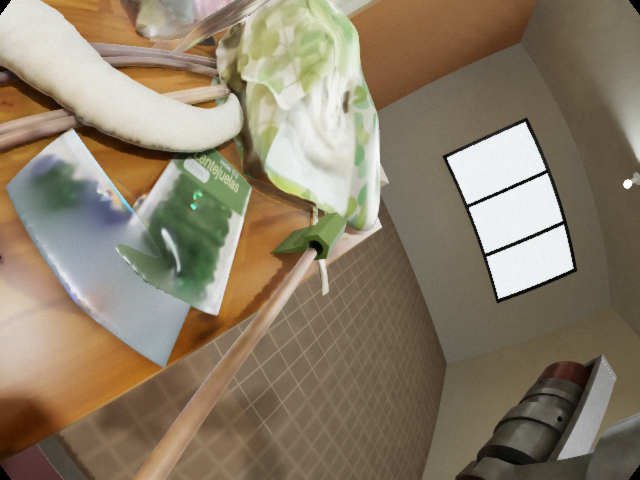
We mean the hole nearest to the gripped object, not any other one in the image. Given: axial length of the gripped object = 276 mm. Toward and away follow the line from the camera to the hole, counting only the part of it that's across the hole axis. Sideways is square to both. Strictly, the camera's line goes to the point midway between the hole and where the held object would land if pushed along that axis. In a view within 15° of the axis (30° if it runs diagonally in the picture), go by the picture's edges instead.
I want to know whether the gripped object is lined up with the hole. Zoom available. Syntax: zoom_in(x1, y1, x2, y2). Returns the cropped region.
zoom_in(250, 210, 350, 310)
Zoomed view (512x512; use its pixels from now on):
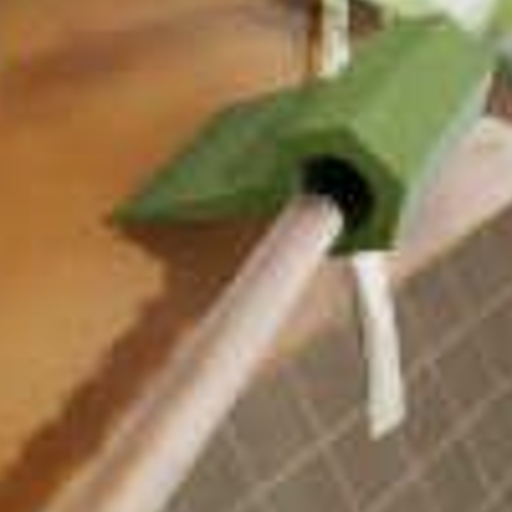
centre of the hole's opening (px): [332, 195]
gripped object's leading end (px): [315, 217]
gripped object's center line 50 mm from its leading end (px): [198, 385]
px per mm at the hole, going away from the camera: 5.1
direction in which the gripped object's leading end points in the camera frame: [0.27, -0.39, 0.88]
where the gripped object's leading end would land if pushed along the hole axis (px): [325, 204]
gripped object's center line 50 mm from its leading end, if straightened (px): [171, 397]
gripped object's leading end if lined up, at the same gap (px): [322, 207]

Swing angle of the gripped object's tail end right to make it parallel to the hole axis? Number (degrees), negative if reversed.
-1.9

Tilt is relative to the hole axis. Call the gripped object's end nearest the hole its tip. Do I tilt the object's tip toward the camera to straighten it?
Yes.

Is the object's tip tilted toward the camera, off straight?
No.

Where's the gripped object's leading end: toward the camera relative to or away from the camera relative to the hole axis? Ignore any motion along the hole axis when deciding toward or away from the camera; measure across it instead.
away

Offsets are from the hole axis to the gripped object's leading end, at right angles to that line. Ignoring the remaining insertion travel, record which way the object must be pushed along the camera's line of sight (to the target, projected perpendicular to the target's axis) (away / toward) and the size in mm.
Toward, 2.3 mm
